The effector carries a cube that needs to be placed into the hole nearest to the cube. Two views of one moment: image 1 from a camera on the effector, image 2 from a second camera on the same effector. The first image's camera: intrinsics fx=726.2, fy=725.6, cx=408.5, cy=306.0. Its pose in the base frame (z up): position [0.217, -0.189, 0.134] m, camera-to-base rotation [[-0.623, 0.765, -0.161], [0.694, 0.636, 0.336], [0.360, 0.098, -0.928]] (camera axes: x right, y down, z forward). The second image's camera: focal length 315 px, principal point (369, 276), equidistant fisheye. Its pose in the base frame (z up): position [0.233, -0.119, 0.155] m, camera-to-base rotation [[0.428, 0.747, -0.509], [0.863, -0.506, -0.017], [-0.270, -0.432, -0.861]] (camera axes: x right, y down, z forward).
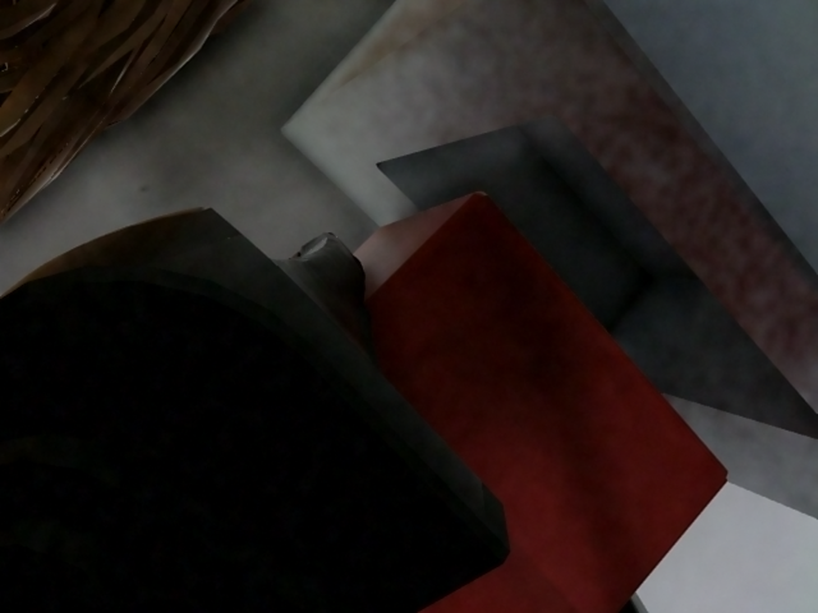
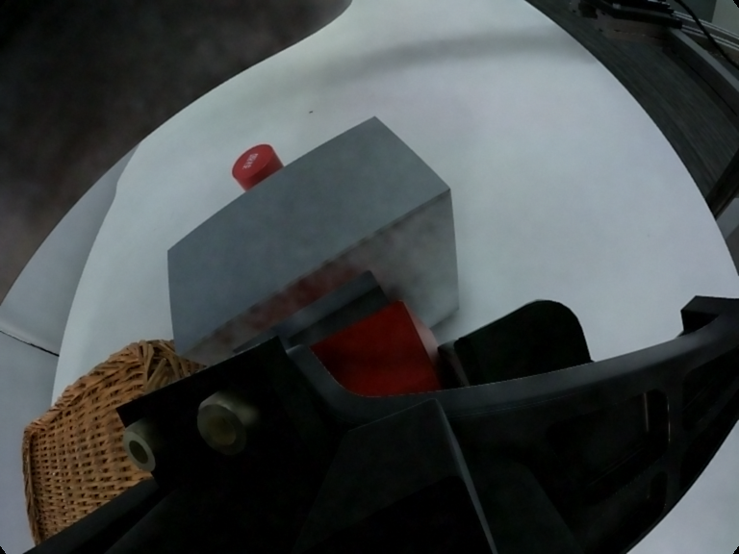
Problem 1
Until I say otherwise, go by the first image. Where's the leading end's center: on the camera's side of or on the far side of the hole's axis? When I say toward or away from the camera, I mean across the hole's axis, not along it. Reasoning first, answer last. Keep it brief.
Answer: The first image: leading end at (529, 329), hole at (572, 283)
The second image: leading end at (363, 345), hole at (328, 336)
Let g be the gap along the axis, d the offset away from the first image's camera, and s the offset to the right in the first image
s ≈ -0.8 mm
In the first image it looks 9.3 mm out along the axis: 0.95 g + 0.32 d = 9.3
In the second image it looks 11.3 mm across the axis (right is positive): 0.68 d + 0.73 s = 11.3
Solving: g = 3.9 mm, d = 17.5 mm
Answer: far side

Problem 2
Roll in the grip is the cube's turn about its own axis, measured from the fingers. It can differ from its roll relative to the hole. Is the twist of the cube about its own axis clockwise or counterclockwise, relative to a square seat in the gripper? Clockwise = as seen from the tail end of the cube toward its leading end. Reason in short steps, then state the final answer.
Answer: Across its leading end, its midline runs from (421, 208) to (628, 438)
Square in the fingers, that would run from (429, 207) to (617, 434)
So it's rolled about 7° counterclockwise
Answer: counterclockwise

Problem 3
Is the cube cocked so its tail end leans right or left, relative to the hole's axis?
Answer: left

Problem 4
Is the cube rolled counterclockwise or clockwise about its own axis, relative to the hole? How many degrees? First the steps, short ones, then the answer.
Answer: Across its leading end, its midline runs from (421, 208) to (628, 438)
Matched to the hole, that would run from (428, 207) to (617, 434)
So it's rolled about 7° counterclockwise
Answer: 7° counterclockwise

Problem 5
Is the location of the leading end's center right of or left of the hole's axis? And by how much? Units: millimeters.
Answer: 0.8 mm left

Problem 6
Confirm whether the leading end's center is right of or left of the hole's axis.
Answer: left

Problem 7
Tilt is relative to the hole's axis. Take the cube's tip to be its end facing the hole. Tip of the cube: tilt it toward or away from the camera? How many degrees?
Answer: Toward, 2°

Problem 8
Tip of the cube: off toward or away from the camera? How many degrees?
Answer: Away, 2°
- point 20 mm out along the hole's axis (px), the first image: (479, 404)
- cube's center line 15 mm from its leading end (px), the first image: (463, 399)
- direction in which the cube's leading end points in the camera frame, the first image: [0.69, -0.70, 0.18]
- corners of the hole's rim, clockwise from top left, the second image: (230, 351), (369, 268), (401, 322), (302, 377)
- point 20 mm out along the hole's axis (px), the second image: (350, 384)
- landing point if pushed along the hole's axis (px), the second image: (359, 337)
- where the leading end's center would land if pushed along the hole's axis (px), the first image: (545, 308)
